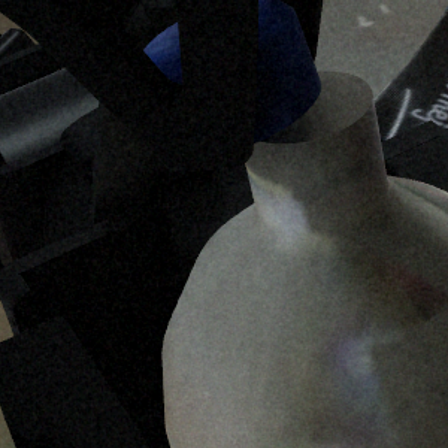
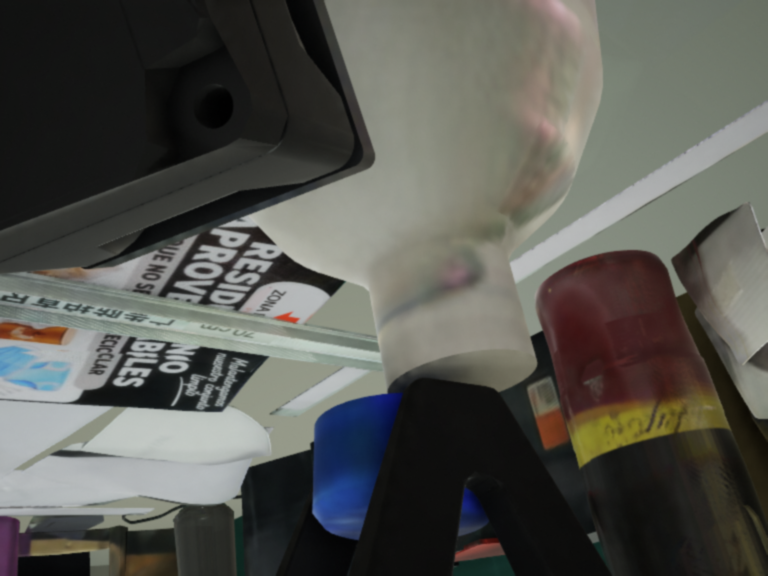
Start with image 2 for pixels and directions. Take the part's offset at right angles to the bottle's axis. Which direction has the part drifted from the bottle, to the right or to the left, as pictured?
It has drifted to the left.
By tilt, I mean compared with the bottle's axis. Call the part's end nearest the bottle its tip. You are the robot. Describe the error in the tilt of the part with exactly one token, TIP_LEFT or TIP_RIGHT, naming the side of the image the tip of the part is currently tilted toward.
TIP_RIGHT
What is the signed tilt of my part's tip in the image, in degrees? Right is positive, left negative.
8°
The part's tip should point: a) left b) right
a
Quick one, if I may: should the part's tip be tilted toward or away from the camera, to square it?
Toward
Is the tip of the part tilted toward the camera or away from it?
away
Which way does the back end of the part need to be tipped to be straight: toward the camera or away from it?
The back end needs to be tipped away from the camera.
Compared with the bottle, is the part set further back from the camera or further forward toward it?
Further back
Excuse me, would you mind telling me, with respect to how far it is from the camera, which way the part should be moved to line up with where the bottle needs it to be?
Nearer the camera
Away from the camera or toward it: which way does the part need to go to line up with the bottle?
toward
